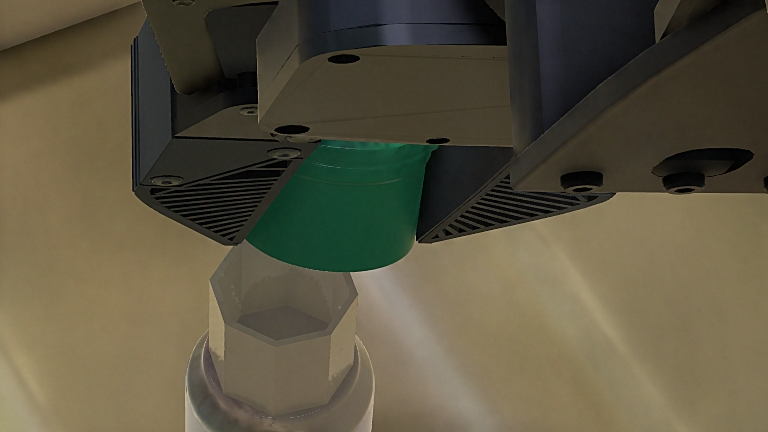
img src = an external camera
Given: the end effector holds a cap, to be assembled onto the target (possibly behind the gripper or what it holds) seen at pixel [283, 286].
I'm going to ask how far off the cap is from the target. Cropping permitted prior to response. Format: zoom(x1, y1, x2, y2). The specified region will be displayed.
zoom(130, 32, 530, 432)
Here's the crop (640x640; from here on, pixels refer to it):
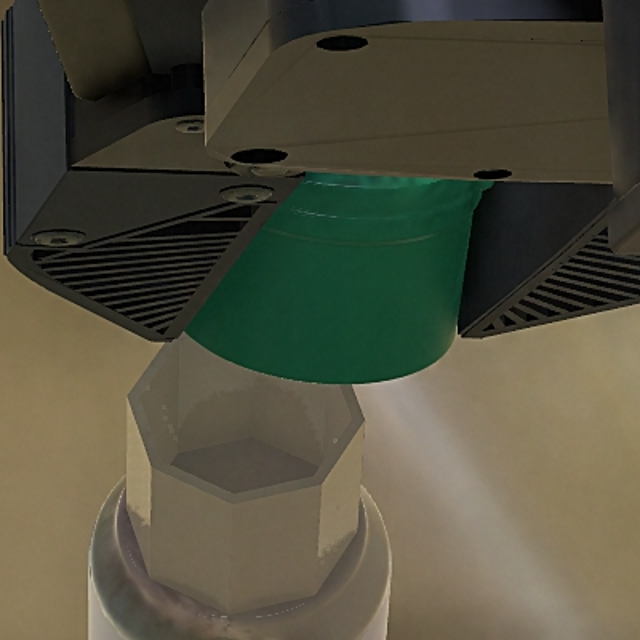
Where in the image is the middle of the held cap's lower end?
(312, 316)
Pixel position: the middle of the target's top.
(245, 407)
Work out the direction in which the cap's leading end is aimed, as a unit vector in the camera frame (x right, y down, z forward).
[-0.13, 0.88, 0.46]
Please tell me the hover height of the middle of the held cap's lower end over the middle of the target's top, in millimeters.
15 mm
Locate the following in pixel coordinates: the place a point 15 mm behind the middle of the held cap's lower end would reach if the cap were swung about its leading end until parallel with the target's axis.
(316, 234)
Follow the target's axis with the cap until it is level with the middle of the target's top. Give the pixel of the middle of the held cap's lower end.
(307, 396)
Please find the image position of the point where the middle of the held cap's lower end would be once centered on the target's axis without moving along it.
(248, 327)
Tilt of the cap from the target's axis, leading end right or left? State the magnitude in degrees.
Left, 4°
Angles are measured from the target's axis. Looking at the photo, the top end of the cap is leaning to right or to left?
right
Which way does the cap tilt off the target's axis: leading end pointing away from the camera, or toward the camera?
Toward
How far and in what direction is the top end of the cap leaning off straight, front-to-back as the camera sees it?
24° away from the camera
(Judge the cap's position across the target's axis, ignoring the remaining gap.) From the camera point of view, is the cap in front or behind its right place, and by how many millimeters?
Behind, 2 mm
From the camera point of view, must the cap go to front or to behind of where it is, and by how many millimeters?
To front, 2 mm
